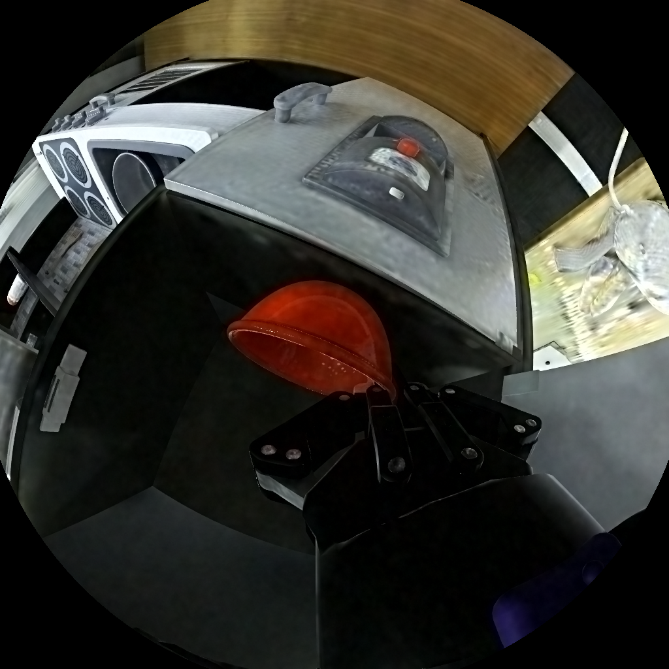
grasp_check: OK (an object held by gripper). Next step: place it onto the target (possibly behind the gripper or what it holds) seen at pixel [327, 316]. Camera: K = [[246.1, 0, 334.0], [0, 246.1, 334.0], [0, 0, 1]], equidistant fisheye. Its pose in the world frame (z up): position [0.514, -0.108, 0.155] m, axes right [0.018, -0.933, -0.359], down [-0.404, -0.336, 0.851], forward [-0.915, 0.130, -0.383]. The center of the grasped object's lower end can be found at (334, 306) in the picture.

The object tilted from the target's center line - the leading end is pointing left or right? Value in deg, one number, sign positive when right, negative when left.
-1
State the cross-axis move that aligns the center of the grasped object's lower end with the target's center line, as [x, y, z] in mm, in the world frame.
[-27.8, 7.8, 0.0]
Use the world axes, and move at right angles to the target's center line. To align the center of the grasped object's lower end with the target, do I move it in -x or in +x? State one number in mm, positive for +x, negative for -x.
-27.8
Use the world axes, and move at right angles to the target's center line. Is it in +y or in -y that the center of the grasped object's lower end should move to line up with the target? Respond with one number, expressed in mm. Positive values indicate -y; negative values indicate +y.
-7.8
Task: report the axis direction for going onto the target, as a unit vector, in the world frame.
[0.00, 0.00, -1.00]
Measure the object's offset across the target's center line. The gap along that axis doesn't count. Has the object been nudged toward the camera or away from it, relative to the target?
Toward it
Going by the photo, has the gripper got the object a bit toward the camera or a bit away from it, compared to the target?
A bit toward the camera, 28.8 mm.
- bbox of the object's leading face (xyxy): [296, 278, 375, 328]
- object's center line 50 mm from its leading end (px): (307, 371)
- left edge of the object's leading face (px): (296, 290)
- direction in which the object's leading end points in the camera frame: [0.34, -0.86, 0.38]
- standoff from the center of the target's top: 4.2 mm
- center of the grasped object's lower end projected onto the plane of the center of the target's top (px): (336, 301)
